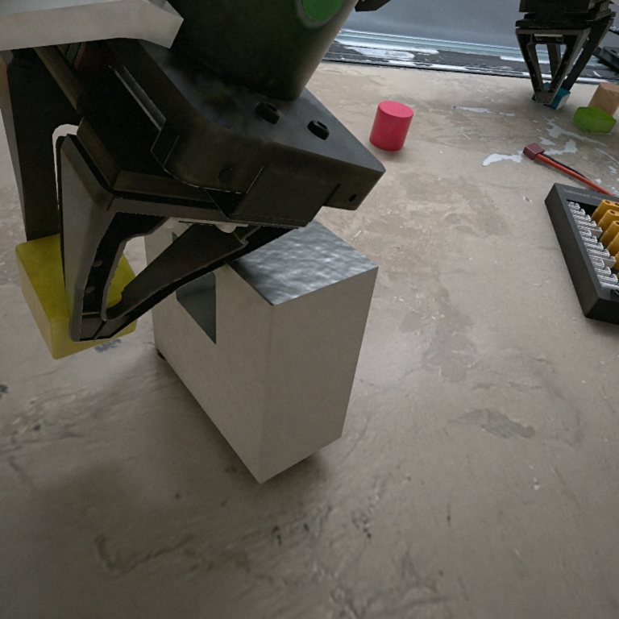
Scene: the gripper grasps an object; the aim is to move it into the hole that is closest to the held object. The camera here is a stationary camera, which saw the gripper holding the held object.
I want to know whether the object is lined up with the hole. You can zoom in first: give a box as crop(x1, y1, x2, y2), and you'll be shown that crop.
crop(0, 120, 290, 410)
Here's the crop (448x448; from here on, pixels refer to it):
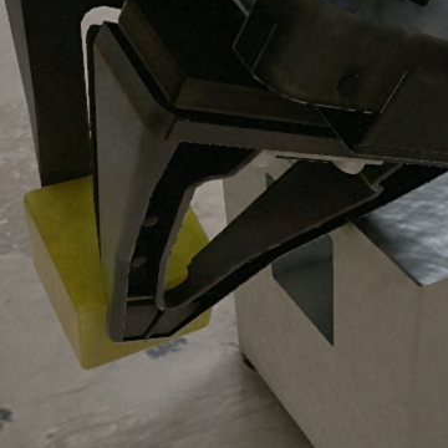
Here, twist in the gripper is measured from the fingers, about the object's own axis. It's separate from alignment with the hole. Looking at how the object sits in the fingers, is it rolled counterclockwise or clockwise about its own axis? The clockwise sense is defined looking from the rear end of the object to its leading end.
Clockwise
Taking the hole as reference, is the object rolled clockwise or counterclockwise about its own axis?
Clockwise
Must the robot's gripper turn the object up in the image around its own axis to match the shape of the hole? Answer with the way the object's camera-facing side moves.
Yes
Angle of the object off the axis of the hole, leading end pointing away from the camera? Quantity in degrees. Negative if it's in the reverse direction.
0.6
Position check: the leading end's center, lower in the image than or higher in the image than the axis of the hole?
Higher
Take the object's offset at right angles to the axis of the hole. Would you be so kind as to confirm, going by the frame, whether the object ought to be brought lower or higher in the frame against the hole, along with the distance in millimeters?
Lower, 10.7 mm
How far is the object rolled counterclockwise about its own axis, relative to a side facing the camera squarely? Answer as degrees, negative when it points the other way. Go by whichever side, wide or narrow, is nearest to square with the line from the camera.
28.1
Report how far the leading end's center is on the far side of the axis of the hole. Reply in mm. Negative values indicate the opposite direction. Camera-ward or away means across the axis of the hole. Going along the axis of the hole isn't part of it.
10.0
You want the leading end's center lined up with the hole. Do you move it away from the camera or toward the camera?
Toward
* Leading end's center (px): x=189, y=244
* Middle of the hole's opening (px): x=299, y=259
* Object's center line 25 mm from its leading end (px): x=76, y=279
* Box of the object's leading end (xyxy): [159, 155, 224, 327]
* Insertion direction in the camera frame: [0.79, -0.31, 0.53]
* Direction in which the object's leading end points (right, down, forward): [0.78, -0.33, 0.53]
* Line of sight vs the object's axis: 74.6 degrees
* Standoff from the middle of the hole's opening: 20.5 mm
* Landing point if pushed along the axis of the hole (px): x=270, y=220
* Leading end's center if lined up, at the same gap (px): x=216, y=286
